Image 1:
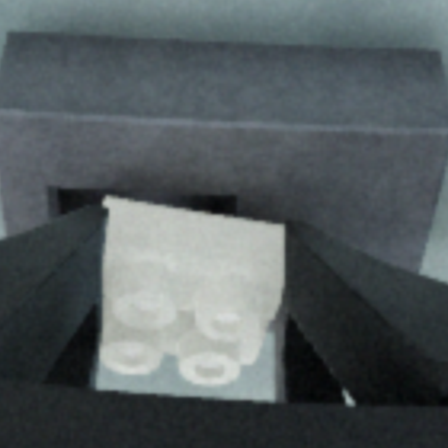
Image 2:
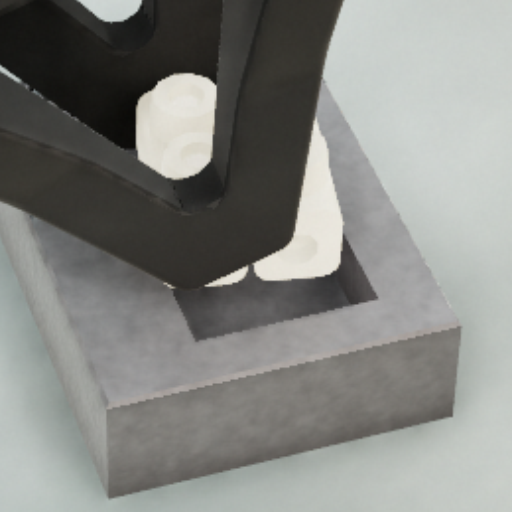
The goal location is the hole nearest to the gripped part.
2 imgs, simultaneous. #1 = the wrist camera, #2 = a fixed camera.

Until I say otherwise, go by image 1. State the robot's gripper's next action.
Turn the gripped part 10 deg counterclockwise, as seen from its rear end. Shift the gripped part 5.3 mm left. Then push it straight in.
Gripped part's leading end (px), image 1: (182, 253)
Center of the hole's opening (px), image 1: (143, 247)
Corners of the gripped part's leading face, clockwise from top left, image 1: (107, 189), (287, 219), (249, 309), (84, 283)
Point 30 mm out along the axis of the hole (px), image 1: (129, 436)
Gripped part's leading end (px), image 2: (235, 213)
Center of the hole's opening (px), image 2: (251, 248)
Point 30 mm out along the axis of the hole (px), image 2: (257, 51)
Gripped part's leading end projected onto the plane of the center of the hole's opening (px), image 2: (234, 220)
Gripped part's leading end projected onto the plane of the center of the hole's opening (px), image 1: (182, 247)
